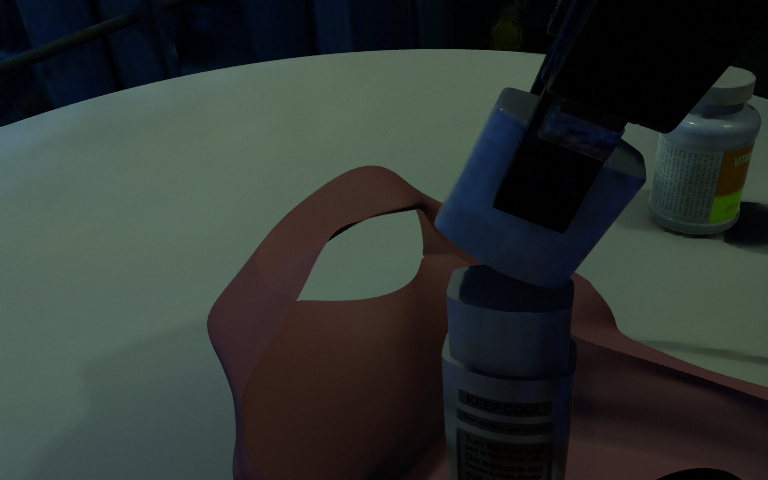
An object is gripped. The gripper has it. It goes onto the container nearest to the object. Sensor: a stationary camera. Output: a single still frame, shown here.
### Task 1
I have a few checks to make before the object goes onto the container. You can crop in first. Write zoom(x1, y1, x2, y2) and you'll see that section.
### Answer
zoom(390, 120, 650, 380)
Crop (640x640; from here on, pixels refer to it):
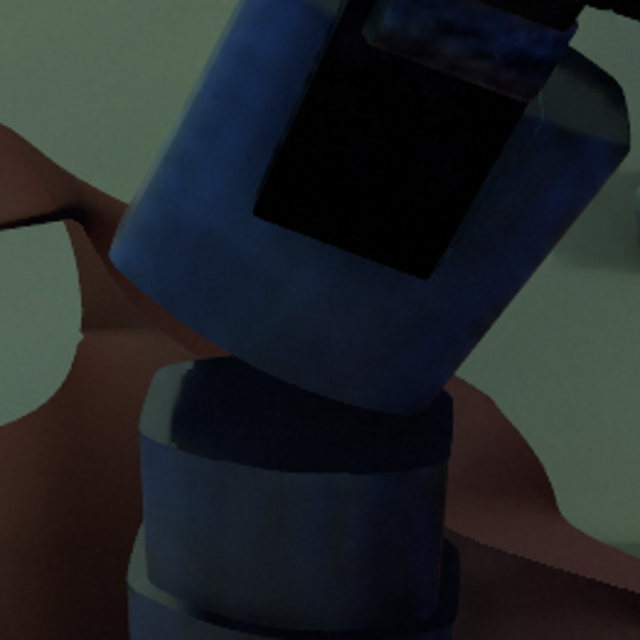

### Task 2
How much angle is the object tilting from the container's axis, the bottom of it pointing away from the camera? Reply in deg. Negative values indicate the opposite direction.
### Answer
2

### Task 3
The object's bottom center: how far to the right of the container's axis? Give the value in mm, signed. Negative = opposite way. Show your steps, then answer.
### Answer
Bottom at [272, 304], container at [295, 411]
Gap along the axis ≈ 13.2 mm
Pushed straight on, it lands at [271, 386]
Its miss has a component of 23.8 px to the left
Scale that way ≈ 7.61 px/mm
Offset = 23.8 / 7.61 = 3.1 mm
Answer: -3.1

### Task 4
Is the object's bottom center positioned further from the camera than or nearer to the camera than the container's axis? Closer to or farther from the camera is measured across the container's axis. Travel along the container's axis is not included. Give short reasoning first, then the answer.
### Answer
Bottom at [272, 304], container at [295, 411]
Gap along the axis ≈ 13.2 mm
Pushed straight on, it lands at [271, 386]
Its miss has a component of 23.9 px further from the camera
Scale that way ≈ 4.47 px/mm
Offset = 23.9 / 4.47 = 5.3 mm
Answer: Further

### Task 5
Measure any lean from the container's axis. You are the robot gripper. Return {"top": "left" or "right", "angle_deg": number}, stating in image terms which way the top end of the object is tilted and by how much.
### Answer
{"top": "right", "angle_deg": 27}

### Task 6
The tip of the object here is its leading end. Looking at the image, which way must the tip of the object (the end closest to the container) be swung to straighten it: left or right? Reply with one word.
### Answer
right
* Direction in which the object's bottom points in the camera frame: [-0.36, 0.72, 0.59]
